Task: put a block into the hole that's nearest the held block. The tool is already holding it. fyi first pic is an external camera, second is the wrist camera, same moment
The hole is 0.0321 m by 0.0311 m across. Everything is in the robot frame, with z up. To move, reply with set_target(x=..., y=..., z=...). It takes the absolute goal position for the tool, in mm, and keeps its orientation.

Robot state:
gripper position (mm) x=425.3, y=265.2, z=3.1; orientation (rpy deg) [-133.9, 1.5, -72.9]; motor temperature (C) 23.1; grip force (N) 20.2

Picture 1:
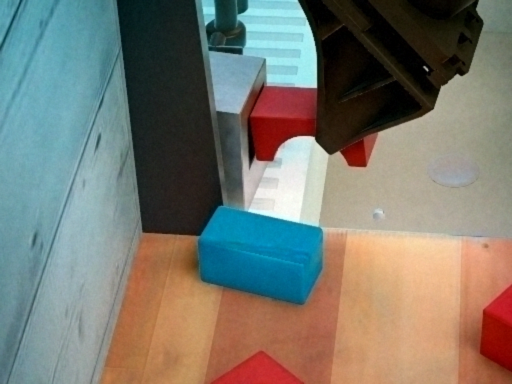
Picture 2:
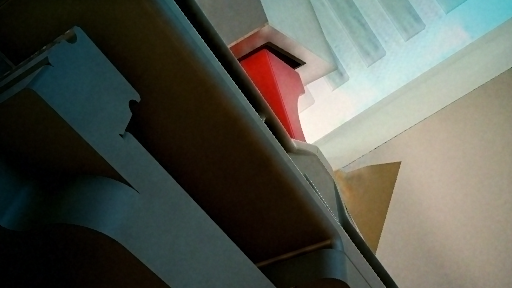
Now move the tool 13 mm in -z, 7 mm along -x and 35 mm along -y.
set_target(x=418.3, y=230.2, z=-9.9)
